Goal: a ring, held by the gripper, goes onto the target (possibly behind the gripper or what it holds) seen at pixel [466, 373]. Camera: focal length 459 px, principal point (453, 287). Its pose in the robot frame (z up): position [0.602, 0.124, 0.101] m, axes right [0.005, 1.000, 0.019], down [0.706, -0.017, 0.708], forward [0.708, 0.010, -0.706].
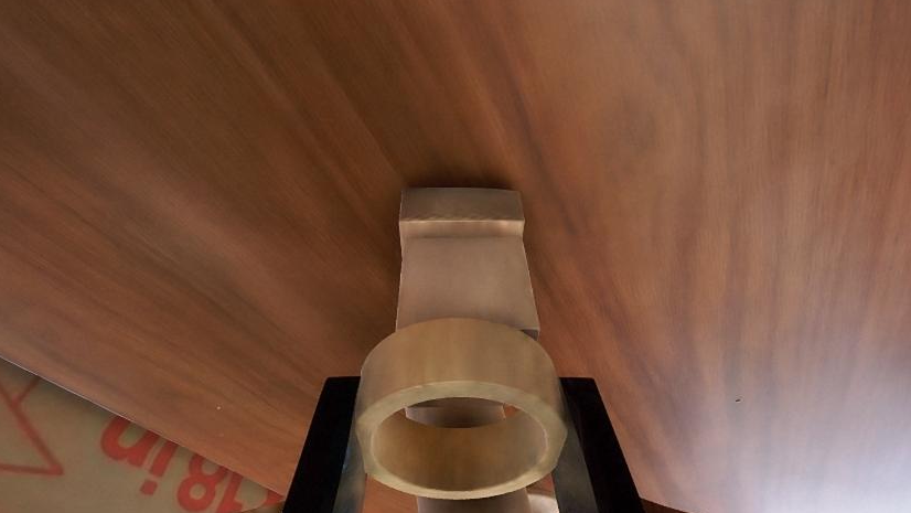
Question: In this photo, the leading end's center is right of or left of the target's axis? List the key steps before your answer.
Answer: Leading end at (457, 383), target at (466, 373)
Gap along the axis ≈ 2.5 mm
Pushed straight on, it lands at (457, 373)
Its miss has a component of 8.9 px left
Scale that way ≈ 4.67 px/mm
Offset = 8.9 / 4.67 = 1.9 mm
Answer: left
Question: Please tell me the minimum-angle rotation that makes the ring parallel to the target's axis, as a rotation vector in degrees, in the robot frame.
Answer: [-1, 4, 0]
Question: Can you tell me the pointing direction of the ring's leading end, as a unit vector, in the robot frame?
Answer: [0.07, 0.01, -1.00]
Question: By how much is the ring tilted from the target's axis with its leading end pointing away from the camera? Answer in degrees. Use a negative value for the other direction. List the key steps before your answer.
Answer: If it were straight, the ring would be seen about 57° from end-on
It's seen about 53° from end-on
Its rear end leans 57 - 53 = 4° towards the camera, so its leading end points away from the camera
Answer: 4
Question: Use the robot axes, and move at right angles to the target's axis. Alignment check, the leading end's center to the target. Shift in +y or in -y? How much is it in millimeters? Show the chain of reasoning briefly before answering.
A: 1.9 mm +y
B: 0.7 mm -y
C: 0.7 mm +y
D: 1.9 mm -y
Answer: Move right ≈ 1.9 mm, along [-0.03, 1.00, 0.00]
Move away from the camera ≈ -0.1 mm, along [1.00, 0.03, 0.00]
y: 1.9 × 1.0 + -0.1 × 0.03 = 1.9 mm
Answer: A
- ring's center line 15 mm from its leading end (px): (459, 449)
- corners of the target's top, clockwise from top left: (393, 331), (541, 329), (525, 407), (405, 409)
